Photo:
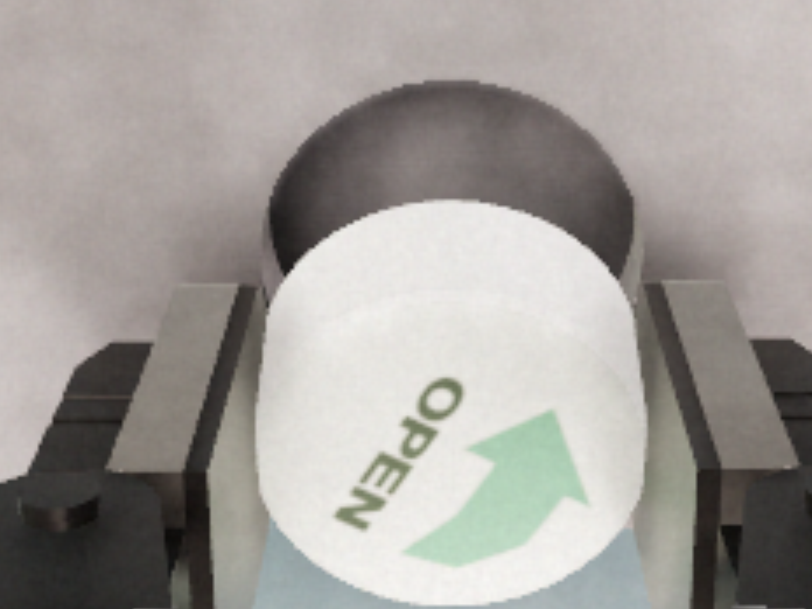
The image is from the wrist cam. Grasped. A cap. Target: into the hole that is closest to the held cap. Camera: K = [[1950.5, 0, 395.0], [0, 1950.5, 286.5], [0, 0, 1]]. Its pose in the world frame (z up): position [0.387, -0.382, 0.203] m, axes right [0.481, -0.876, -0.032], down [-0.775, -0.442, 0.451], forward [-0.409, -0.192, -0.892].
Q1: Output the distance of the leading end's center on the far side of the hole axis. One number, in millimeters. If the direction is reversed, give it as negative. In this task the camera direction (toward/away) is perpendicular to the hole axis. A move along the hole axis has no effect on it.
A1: 6.2
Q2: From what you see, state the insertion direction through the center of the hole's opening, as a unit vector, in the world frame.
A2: [0.00, 0.00, -1.00]
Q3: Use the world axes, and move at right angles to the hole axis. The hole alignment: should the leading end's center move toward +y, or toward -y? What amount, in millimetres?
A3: +y, 3.0 mm
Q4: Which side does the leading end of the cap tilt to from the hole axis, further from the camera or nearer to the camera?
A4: nearer
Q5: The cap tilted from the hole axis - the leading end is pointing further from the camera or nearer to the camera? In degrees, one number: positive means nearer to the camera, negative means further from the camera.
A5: 7
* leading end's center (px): (449, 361)
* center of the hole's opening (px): (450, 259)
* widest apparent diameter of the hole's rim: 381 px
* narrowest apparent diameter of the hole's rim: 341 px
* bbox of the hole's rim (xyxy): [261, 81, 642, 423]
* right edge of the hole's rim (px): (642, 262)
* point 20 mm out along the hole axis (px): (449, 372)
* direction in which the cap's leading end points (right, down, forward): [0.02, -0.56, 0.83]
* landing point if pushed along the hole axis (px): (450, 322)
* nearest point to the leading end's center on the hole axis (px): (450, 296)
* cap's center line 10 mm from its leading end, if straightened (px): (448, 421)
